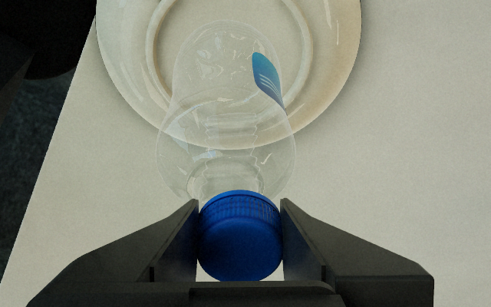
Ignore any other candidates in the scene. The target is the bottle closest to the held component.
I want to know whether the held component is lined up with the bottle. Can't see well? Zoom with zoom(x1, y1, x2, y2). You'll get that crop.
zoom(170, 130, 320, 280)
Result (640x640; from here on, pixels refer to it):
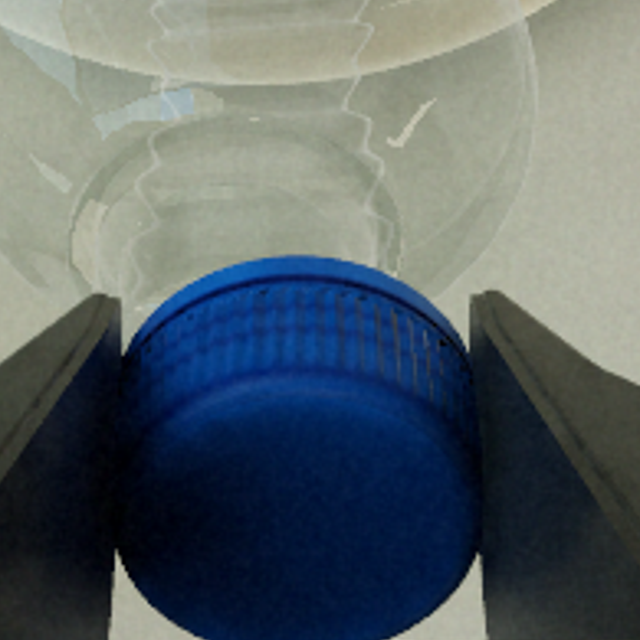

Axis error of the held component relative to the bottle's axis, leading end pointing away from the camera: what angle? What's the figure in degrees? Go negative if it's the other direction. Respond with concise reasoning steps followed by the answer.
If it were straight, the held component would be seen about 44° from end-on
It's seen about 39° from end-on
Its rear end leans 44 - 39 = 5° toward the camera, so its leading end points away from the camera
Answer: +5

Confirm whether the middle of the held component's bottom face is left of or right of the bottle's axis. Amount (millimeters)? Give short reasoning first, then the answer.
Leading end at (295, 402), bottle at (233, 369)
Gap along the axis ≈ 4.2 mm
Pushed straight on, it lands at (295, 369)
Its miss has a component of 61.7 px right
Scale that way ≈ 11.14 px/mm
Offset = 61.7 / 11.14 = 5.5 mm
Answer: right, 5.5 mm
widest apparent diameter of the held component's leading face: 363 px
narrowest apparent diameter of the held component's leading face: 282 px
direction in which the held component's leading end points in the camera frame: [-0.03, -0.51, 0.86]
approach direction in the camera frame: [-0.02, -0.57, 0.82]
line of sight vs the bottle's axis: 43 degrees
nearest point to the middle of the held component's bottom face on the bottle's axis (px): (233, 401)
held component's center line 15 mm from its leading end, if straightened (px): (298, 529)
